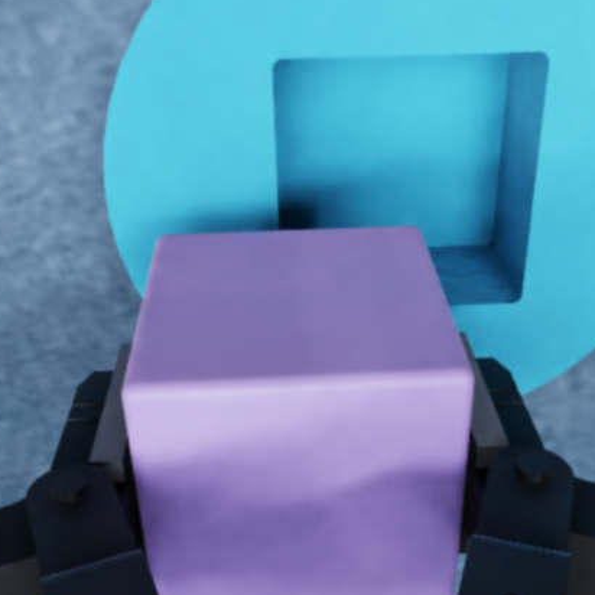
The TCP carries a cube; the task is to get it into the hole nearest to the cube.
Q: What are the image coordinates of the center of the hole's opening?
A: [406, 191]

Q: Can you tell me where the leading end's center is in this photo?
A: [293, 343]

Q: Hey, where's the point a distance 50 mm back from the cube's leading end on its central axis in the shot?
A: [303, 516]

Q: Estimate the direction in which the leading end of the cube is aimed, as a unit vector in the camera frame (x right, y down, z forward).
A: [-0.06, -0.51, 0.86]

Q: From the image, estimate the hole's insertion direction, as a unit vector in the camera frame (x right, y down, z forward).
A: [-0.06, -0.51, 0.86]

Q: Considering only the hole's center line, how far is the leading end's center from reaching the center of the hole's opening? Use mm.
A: 21.9 mm

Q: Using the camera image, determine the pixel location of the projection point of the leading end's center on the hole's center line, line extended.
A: [422, 235]

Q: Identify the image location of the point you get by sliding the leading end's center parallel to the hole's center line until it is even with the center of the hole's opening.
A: [290, 291]

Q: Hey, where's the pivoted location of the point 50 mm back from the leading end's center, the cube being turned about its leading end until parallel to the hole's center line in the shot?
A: [302, 516]

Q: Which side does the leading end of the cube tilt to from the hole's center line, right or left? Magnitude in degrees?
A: Left, 0.3°

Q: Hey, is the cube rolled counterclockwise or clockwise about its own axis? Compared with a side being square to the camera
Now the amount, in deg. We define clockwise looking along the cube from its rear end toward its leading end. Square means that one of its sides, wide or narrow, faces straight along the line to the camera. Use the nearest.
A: Clockwise, 1.3°

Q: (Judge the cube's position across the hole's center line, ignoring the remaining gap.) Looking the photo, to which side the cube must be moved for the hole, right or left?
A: Right

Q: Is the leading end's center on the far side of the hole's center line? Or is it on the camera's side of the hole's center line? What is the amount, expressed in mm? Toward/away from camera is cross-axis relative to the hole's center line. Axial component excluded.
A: Far side, 18.7 mm

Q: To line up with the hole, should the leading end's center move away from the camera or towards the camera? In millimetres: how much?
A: Towards, 18.7 mm
